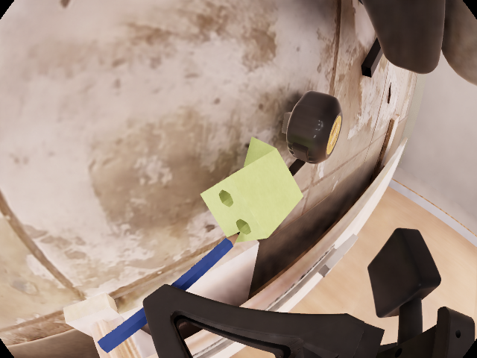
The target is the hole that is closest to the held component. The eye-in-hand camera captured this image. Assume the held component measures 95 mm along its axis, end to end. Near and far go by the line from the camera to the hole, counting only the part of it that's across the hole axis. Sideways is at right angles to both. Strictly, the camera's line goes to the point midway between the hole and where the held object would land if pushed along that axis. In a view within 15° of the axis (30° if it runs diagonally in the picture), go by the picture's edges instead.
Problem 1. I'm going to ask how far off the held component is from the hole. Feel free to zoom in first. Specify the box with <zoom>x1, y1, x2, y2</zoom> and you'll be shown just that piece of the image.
<zoom>180, 180, 280, 280</zoom>
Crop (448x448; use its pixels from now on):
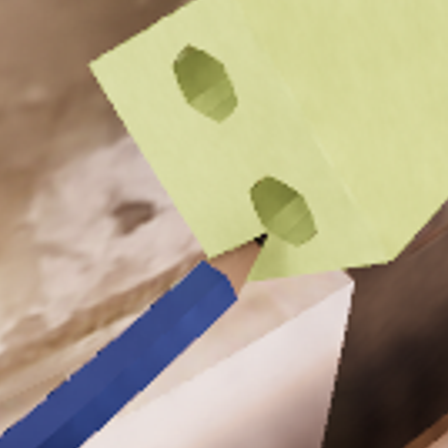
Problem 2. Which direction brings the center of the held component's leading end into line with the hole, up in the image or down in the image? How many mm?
Up, 0.9 mm
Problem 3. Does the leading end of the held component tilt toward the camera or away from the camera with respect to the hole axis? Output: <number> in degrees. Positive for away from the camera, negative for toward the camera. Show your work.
If it were straight, the held component would be seen about 56° from end-on
It's seen about 56° from end-on
Its back end leans 56 - 56 = 0°
Answer: 0
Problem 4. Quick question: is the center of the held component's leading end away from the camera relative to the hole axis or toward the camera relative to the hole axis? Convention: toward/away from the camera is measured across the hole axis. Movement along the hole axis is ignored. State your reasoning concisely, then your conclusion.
Leading end at (268,233), hole at (282,211)
Gap along the axis ≈ 2.0 mm
Pushed straight in, it lands at (278,224)
Its miss has a component of 12.1 px away from the camera
Scale that way ≈ 4.42 px/mm
Offset = 12.1 / 4.42 = 2.7 mm
Answer: Away
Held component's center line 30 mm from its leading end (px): (106,382)
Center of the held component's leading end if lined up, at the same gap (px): (272,220)
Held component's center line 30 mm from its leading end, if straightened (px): (101,377)
